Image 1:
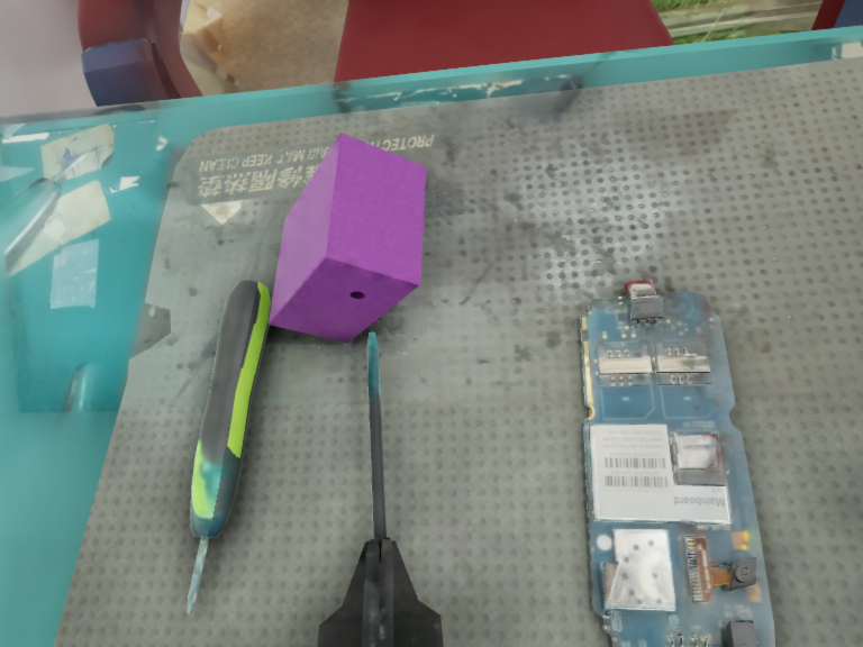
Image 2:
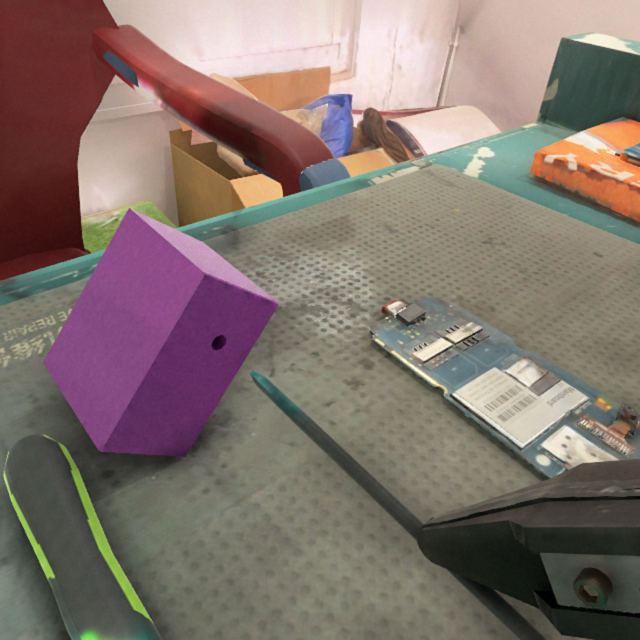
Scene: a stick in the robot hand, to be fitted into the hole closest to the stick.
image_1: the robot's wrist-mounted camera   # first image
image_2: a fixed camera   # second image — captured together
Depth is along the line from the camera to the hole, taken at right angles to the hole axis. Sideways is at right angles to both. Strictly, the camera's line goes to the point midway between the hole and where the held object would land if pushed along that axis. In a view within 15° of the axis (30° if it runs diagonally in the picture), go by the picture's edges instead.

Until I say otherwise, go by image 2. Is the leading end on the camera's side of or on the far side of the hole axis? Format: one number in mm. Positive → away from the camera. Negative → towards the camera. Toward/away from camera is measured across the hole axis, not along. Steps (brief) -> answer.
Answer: Image 2: leading end at (252,373), hole at (219,342)
Image 1: leading end at (371,332), hole at (357,295)
Let g be the gap along the axis, d the offset away from image 2's camera, and s the offset downward in image 2
s ≈ -0.4 mm
In image 2 it looks 12.6 mm out along the axis: 0.73 g + 0.68 d = 12.6
In image 1 it looks 5.6 mm across the axis (right is positive): 0.75 d - 0.66 s = 5.6
Solving: g = 10.6 mm, d = 7.1 mm
So: 7.1
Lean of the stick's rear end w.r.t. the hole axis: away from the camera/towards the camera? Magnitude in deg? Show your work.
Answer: Leading end at (252,373)
50 mm back along its center line: (383,497)
If it were straight, that would be at (374,492)
The difference has a component of 11.9 px away from the camera
At about 1.65 px/mm, that's 11.9 / 1.65 = 7.2 mm
Its rear end leans asin(7.2 / 50) = 8° that way, so its leading end points towards the camera
So: away, 8 degrees
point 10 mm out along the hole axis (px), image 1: (354,323)
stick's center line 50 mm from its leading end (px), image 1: (378,495)
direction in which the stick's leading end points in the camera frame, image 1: [-0.07, -0.95, 0.32]
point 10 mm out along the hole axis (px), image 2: (238,361)
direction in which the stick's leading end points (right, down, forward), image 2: [-0.68, -0.55, 0.48]
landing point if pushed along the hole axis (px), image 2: (232,353)
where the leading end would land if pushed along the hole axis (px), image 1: (374,303)
